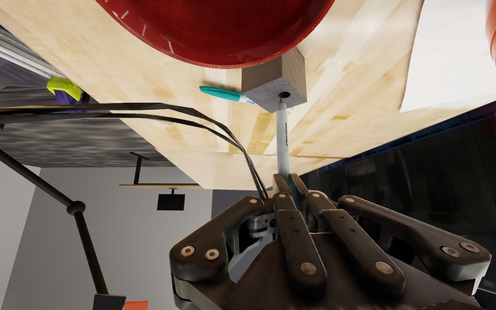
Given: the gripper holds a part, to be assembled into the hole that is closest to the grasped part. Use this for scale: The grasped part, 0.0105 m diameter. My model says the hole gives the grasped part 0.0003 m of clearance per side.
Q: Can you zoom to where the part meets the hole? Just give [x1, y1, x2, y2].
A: [230, 70, 330, 170]
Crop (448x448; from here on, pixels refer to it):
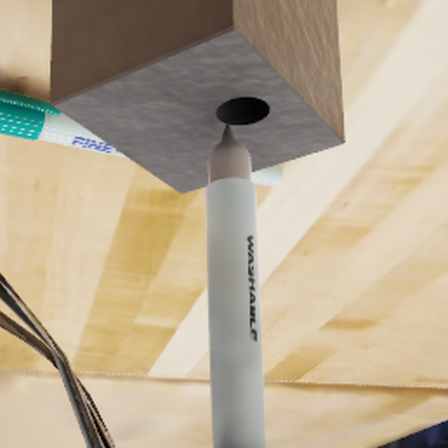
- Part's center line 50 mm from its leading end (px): (235,353)
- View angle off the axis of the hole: 59°
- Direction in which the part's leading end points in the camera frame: [0.01, -0.97, 0.23]
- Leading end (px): (227,124)
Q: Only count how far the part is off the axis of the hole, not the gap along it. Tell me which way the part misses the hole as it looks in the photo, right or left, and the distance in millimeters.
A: Left, 3 millimeters
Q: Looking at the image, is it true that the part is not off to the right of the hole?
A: Yes
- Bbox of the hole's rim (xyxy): [215, 97, 269, 125]
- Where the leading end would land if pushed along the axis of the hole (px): (227,118)
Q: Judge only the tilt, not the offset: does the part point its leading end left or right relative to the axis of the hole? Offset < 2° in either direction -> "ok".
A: ok
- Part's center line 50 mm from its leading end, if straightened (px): (233,352)
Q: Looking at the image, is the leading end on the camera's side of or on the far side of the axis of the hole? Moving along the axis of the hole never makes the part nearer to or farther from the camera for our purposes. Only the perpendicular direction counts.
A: Far side
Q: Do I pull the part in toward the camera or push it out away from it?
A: Pull it in toward the camera, 2 mm.
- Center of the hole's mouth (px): (242,111)
